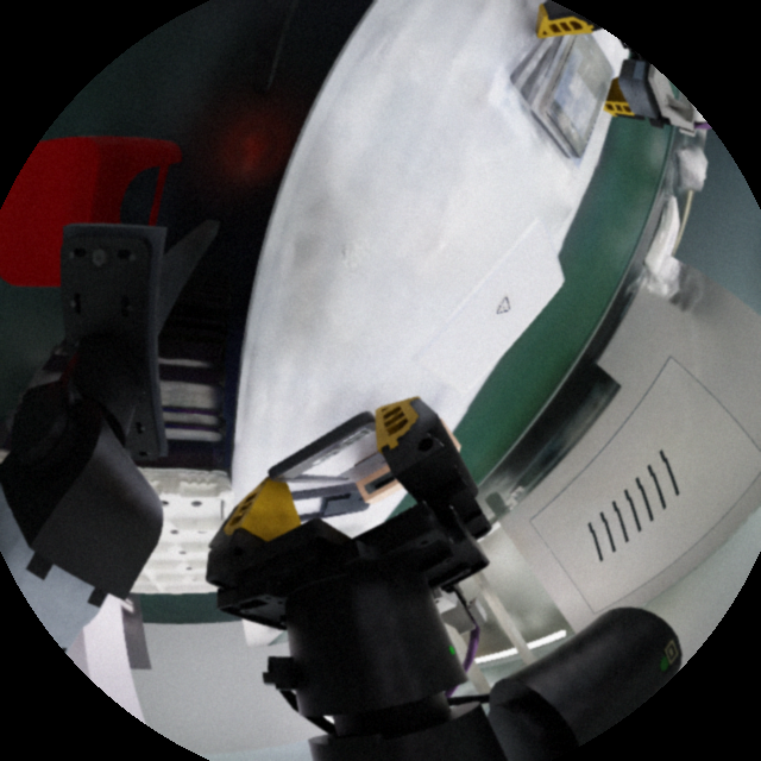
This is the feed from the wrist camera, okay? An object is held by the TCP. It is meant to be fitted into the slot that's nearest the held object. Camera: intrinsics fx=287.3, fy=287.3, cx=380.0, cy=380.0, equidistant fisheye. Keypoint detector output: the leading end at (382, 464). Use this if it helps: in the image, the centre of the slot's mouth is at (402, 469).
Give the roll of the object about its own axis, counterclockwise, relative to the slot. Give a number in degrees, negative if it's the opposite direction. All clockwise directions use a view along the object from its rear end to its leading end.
-1
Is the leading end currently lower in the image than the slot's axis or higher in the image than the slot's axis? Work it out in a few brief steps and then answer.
Leading end at (382, 464), slot at (402, 469)
Gap along the axis ≈ 5.9 mm
Pushed straight in, it lands at (383, 465)
Its miss has a component of 5.6 px up in the image
Scale that way ≈ 0.89 px/mm
Offset = 5.6 / 0.89 = 6.3 mm
Answer: higher
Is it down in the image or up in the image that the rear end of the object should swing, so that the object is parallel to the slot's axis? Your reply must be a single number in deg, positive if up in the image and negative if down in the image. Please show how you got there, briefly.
Leading end at (382, 464)
50 mm back along its center line: (369, 461)
If it were straight, that would be at (372, 454)
The difference has a component of 7.1 px down in the image
At about 1.05 px/mm, that's 7.1 / 1.05 = 6.8 mm
Its rear end leans asin(6.8 / 50) = 8° that way, so its leading end points up in the image
Answer: 8
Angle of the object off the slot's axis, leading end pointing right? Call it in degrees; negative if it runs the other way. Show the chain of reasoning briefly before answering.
Leading end at (382, 464)
50 mm back along its center line: (369, 461)
If it were straight, that would be at (372, 454)
The difference has a component of 2.5 px left
At about 1.06 px/mm, that's 2.5 / 1.06 = 2.4 mm
Its rear end leans asin(2.4 / 50) = 3° that way, so its leading end points right
Answer: 3
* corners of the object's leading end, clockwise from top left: (354, 476), (408, 444), (411, 450), (357, 482)
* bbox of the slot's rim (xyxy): [369, 447, 435, 491]
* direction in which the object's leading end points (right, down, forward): [0.25, 0.33, 0.91]
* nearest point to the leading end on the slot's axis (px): (401, 468)
